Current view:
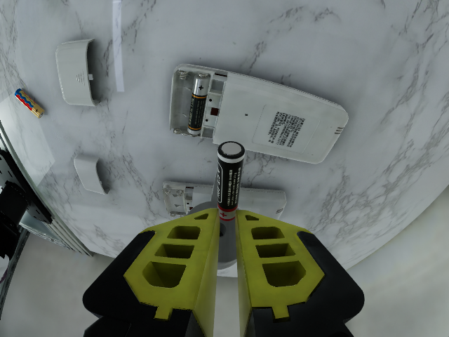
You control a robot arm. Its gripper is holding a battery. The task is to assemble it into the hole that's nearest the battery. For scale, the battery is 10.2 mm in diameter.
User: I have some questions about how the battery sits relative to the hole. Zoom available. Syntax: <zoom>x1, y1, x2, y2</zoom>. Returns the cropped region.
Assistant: <zoom>180, 170, 300, 290</zoom>
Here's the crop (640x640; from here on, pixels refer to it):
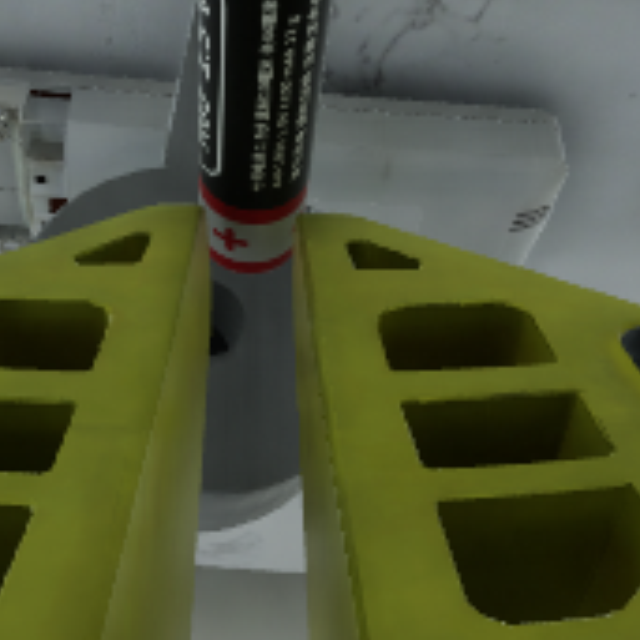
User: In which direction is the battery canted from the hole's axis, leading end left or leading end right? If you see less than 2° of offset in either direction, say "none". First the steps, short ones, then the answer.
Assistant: Leading end at (249, 238)
30 mm back along its center line: (263, 30)
If it were straight, that would be at (329, 38)
The difference has a component of 64.0 px left
At about 12.71 px/mm, that's 64.0 / 12.71 = 5.0 mm
Its rear end leans asin(5.0 / 30) = 10° that way, so its leading end points right
Answer: Right
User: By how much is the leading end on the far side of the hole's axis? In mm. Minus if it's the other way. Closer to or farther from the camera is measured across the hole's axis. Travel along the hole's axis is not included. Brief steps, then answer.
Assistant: Leading end at (249, 238), hole at (201, 316)
Gap along the axis ≈ 28.4 mm
Pushed straight in, it lands at (199, 359)
Its miss has a component of 41.0 px towards the camera
Scale that way ≈ 7.08 px/mm
Offset = 41.0 / 7.08 = 5.8 mm
Answer: -5.8
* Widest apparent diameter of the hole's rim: 89 px
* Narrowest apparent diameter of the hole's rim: 76 px
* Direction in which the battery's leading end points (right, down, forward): [-0.03, 0.72, 0.70]
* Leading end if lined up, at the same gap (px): (250, 189)
